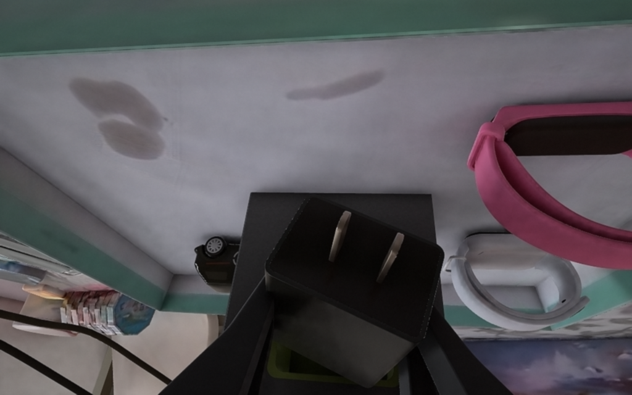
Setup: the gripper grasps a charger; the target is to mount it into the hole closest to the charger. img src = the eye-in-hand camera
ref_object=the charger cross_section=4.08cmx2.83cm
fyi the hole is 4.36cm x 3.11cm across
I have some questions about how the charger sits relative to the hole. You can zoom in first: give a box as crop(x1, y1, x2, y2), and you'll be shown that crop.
crop(230, 135, 490, 395)
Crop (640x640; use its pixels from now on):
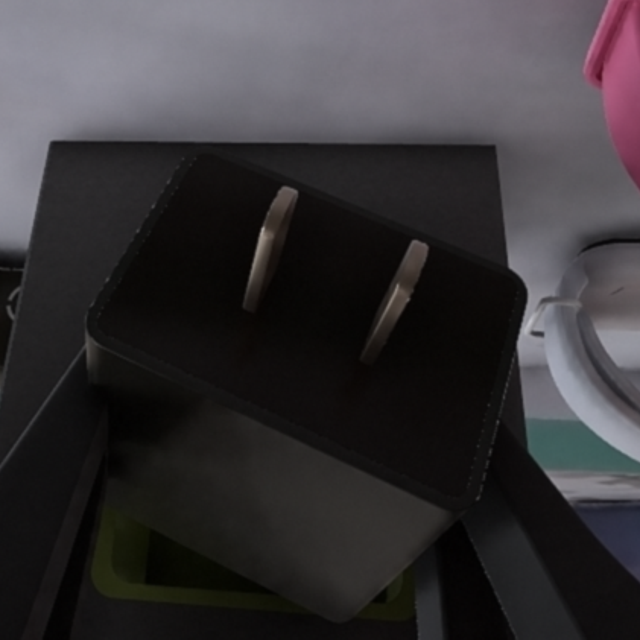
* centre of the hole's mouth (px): [257, 482]
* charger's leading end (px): [252, 470]
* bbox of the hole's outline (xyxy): [108, 377, 403, 605]
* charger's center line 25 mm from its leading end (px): [277, 405]
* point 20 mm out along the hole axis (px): [249, 454]
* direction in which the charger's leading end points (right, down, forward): [-0.09, 0.62, 0.78]
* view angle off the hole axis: 11°
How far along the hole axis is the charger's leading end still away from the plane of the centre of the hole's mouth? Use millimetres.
Unclear from nearly end-on: roughly 0 to 10 mm. A look from the side would help.
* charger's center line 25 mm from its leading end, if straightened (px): [240, 429]
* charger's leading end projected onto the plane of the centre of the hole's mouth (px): [255, 479]
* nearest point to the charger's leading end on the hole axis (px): [255, 473]
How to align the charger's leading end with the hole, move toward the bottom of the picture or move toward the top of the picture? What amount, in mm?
0.4 mm down
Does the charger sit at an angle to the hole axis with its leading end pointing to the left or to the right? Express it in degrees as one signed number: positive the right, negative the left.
-11
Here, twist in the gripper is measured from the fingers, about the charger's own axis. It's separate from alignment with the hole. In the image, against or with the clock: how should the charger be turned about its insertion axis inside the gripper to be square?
against the clock
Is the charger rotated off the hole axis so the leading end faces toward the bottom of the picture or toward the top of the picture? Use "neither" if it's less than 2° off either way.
down
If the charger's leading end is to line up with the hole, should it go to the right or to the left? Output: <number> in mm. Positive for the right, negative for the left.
0.4
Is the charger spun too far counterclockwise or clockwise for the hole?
Clockwise
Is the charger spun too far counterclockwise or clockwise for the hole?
Clockwise
